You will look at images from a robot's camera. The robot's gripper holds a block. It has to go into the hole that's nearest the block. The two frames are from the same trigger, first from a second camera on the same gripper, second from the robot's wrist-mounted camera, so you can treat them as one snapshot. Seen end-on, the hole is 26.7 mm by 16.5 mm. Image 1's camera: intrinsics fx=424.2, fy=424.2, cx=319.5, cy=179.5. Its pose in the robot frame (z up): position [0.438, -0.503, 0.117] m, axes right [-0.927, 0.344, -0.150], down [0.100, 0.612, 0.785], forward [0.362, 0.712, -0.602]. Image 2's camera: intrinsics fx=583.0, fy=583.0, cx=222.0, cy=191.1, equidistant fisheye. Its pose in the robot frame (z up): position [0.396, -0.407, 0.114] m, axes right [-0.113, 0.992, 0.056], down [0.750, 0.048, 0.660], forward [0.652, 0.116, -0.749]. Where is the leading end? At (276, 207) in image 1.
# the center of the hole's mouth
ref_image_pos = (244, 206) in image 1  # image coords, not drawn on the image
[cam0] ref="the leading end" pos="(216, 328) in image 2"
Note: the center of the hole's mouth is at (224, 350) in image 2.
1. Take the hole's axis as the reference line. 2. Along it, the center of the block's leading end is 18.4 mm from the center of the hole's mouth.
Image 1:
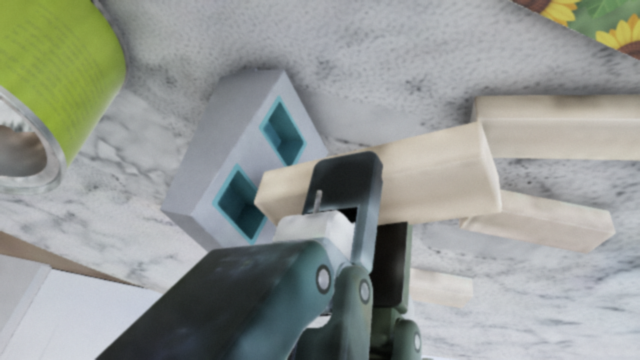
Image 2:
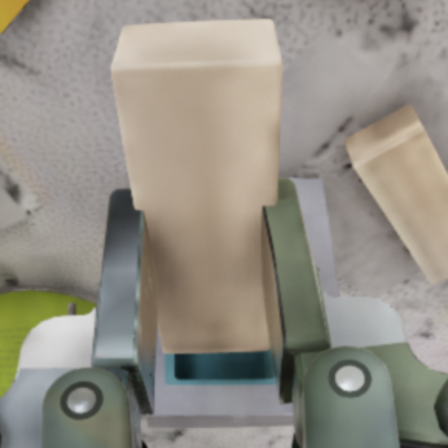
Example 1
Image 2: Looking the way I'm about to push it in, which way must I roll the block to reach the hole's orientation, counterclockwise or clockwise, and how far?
Counterclockwise, 2°.

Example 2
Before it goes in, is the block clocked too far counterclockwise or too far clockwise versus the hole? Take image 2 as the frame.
clockwise

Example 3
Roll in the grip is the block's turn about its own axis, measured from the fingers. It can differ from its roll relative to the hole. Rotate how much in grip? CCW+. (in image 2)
+2°

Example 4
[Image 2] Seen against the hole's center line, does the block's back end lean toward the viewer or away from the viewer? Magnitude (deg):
12 degrees away

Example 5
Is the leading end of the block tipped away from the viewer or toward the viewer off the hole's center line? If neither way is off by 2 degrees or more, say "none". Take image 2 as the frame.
toward

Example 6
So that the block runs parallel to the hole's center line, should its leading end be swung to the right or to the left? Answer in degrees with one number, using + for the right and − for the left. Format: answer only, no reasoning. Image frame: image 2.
-11

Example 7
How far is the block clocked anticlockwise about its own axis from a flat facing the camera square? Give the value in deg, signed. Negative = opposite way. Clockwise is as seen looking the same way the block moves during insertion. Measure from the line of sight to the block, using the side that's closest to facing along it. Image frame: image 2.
-3

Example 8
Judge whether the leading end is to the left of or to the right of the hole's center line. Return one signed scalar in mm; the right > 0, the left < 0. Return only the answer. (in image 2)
-3.7

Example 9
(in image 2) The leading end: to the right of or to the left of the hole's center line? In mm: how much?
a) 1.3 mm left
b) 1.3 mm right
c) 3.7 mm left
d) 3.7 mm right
c

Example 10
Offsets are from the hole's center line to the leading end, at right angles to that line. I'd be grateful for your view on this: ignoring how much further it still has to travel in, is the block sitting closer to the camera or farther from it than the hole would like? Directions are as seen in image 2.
closer

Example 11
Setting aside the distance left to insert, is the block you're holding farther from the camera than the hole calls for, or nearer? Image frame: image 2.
Nearer
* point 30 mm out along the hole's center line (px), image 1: (307, 216)
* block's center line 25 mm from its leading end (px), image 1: (336, 196)
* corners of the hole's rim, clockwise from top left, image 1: (238, 169), (269, 208), (251, 240), (216, 204)
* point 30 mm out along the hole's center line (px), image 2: (238, 309)
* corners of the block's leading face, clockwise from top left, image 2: (165, 305), (266, 302), (270, 352), (162, 355)
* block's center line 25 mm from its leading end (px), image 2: (211, 260)
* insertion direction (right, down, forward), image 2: [-0.11, 0.55, 0.83]
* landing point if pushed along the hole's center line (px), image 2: (209, 351)
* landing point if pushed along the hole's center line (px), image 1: (239, 201)

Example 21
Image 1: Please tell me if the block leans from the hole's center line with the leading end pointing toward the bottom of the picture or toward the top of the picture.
down

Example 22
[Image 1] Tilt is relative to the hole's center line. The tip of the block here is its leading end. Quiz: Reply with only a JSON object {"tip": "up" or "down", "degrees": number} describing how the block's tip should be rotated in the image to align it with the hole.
{"tip": "up", "degrees": 16}
